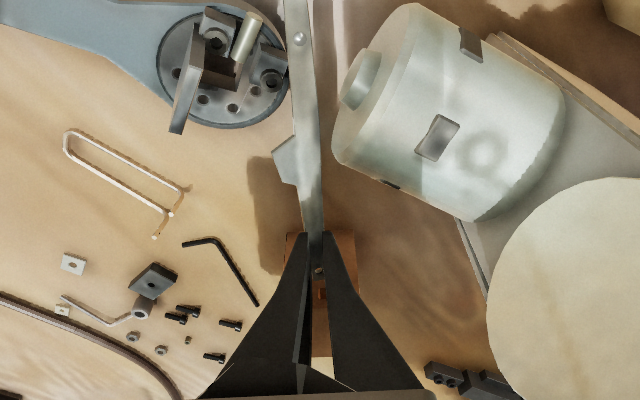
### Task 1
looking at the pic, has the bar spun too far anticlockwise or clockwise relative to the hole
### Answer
anticlockwise

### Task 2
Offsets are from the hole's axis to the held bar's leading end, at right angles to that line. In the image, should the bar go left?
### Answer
No

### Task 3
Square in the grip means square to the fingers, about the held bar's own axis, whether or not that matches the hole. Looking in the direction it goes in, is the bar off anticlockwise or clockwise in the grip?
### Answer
anticlockwise

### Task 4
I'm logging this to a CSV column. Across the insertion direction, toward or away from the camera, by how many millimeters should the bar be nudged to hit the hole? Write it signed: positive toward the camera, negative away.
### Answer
1.6

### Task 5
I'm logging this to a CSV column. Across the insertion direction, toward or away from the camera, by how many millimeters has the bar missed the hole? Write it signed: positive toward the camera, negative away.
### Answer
-1.6
